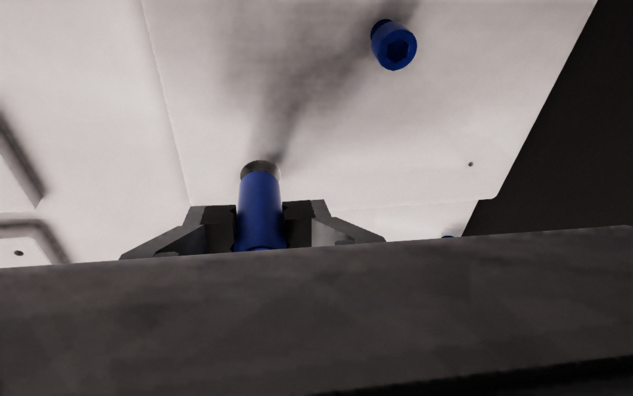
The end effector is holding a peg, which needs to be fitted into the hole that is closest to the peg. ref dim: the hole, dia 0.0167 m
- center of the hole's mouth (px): (260, 176)
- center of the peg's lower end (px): (259, 188)
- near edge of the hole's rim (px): (259, 160)
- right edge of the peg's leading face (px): (279, 187)
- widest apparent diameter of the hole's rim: 40 px
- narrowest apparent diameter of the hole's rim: 31 px
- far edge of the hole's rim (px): (261, 191)
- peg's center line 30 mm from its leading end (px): (260, 231)
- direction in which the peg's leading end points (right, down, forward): [-0.14, -0.50, 0.85]
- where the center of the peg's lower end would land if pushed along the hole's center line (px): (258, 173)
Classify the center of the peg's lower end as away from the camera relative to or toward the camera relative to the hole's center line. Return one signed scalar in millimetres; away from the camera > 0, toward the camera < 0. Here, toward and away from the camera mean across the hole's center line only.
-2
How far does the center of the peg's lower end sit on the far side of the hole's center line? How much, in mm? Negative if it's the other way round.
-2
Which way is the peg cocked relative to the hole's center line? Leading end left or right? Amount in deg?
right, 1°
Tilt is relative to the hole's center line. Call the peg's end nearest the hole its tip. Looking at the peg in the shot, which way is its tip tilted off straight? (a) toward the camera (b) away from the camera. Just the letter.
b
